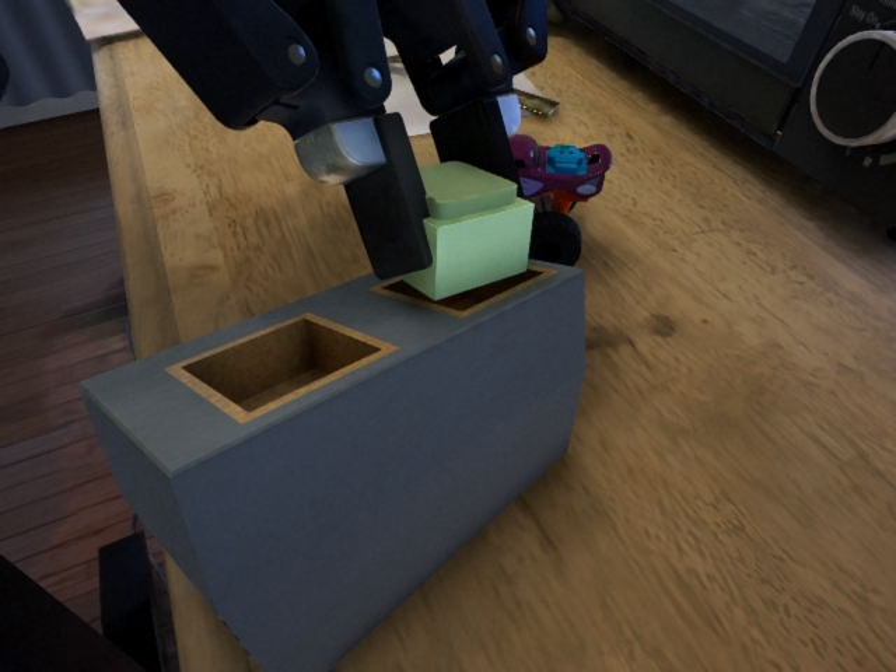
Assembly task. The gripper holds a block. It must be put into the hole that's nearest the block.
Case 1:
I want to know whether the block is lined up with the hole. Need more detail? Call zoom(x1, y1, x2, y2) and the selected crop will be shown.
zoom(230, 20, 610, 400)
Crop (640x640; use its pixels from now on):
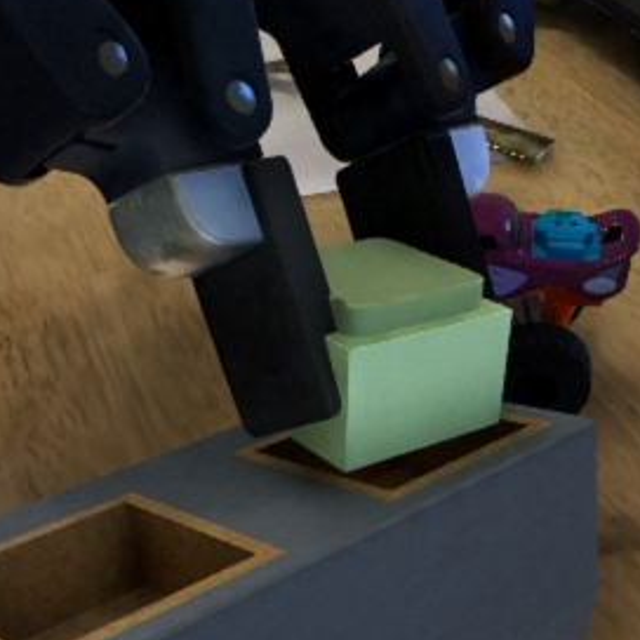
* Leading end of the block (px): (363, 410)
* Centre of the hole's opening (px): (391, 438)
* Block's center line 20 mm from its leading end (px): (369, 292)
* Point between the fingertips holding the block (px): (384, 395)
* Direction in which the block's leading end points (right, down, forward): [-0.05, 0.86, 0.52]
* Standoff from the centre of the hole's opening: 4.3 mm
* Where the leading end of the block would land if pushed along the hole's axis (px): (366, 435)
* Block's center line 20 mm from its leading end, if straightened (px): (350, 289)
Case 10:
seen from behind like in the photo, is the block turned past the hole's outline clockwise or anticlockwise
clockwise
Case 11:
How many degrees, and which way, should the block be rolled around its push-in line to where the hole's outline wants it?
6° counterclockwise.
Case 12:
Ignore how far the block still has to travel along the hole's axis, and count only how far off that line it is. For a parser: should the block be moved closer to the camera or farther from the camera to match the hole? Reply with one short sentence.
It should be moved closer to the camera.
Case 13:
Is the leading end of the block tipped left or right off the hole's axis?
Left
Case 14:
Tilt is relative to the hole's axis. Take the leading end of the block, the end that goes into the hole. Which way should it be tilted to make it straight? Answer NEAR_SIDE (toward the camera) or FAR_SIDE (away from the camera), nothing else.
NEAR_SIDE
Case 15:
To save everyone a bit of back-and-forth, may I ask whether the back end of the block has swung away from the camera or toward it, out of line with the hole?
Toward
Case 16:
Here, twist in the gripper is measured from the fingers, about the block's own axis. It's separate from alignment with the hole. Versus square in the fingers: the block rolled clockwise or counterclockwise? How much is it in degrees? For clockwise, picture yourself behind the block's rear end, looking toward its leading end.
Clockwise, 9 deg
